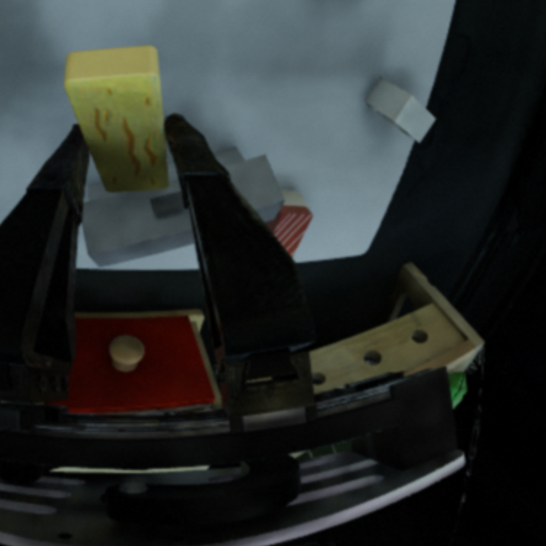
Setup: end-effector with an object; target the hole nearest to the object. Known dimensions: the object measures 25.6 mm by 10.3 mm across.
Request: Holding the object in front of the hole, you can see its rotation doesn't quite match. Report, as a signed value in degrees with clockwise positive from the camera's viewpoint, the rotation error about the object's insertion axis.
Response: +11 degrees
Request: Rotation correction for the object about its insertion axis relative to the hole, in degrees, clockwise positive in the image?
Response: -11
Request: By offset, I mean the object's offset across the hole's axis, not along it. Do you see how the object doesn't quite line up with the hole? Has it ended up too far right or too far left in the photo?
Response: It's ended up too far left.
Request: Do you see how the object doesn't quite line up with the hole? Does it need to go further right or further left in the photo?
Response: It needs to go further right.
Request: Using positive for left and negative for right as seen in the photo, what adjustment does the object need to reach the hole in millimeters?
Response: -16.9 mm
